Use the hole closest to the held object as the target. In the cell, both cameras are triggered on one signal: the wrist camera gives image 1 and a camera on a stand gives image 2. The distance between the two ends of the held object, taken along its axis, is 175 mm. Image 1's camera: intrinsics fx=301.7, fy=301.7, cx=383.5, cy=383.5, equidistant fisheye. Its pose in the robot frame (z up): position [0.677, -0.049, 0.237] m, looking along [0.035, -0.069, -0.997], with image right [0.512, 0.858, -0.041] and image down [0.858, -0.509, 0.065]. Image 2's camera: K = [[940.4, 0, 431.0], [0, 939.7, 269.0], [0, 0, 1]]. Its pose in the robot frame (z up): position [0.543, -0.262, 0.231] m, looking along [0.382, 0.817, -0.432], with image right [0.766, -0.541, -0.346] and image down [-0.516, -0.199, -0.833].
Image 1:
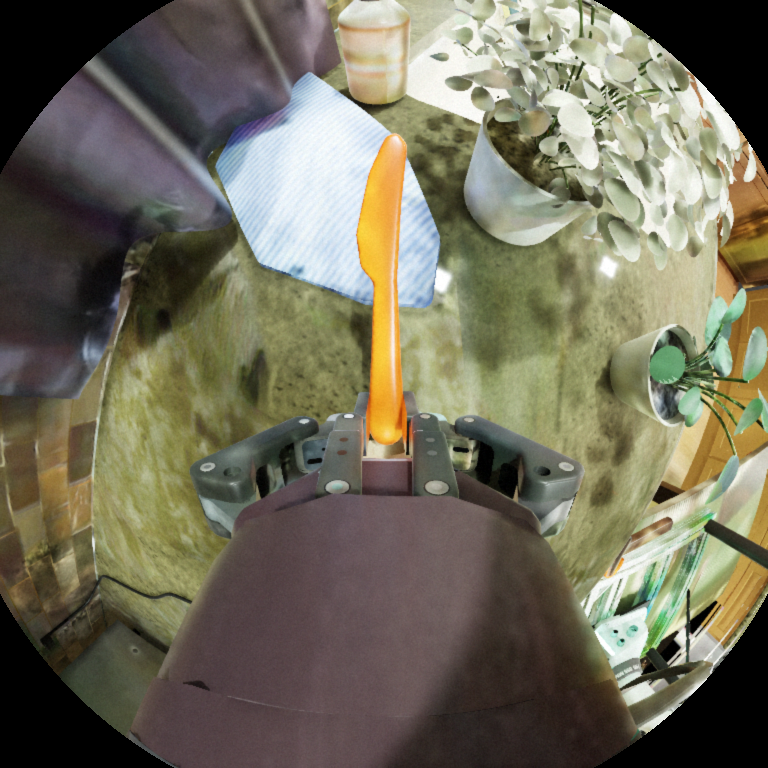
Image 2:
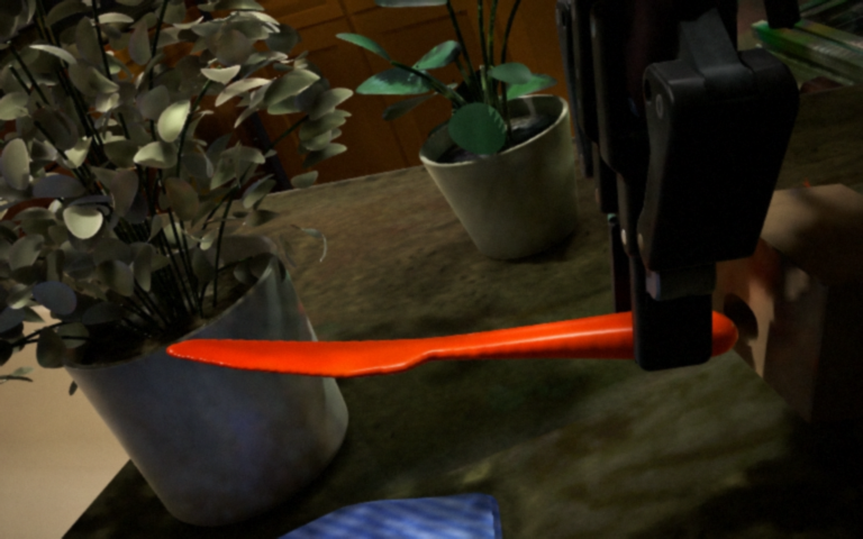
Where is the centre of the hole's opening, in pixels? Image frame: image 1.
(390, 449)
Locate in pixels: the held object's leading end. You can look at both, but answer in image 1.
(387, 444)
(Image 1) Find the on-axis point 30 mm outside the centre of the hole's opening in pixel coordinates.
(383, 404)
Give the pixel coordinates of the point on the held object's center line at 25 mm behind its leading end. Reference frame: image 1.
(385, 408)
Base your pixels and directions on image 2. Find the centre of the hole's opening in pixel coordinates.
(740, 318)
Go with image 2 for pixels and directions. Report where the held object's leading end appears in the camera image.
(736, 330)
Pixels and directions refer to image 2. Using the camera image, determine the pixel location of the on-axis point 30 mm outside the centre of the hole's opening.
(648, 330)
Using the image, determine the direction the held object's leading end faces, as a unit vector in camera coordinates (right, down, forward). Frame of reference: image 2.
[1.00, -0.05, 0.08]
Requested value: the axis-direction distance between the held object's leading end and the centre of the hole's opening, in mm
2
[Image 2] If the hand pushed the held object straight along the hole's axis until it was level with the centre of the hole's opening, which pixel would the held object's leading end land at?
(741, 330)
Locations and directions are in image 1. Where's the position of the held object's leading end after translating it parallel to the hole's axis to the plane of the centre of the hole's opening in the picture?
(387, 446)
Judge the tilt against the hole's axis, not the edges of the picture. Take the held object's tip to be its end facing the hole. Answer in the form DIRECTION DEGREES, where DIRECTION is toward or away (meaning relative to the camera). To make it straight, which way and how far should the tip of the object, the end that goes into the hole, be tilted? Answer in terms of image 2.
away 3.6
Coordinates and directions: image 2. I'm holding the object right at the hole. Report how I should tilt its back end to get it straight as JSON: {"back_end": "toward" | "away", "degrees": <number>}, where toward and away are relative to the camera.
{"back_end": "toward", "degrees": 3.6}
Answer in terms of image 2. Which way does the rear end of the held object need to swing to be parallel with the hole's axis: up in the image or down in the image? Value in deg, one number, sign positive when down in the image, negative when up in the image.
4.1
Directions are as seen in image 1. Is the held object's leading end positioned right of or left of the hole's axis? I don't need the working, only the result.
left
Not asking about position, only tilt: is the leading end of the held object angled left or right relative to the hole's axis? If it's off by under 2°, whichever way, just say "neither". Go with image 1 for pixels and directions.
left
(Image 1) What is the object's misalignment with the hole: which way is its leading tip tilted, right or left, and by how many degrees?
Left, 5.0 degrees
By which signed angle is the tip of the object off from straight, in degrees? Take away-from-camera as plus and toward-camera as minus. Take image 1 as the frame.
+2.1°
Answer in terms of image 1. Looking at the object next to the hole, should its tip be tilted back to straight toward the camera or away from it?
Its tip should be tilted back toward the camera.
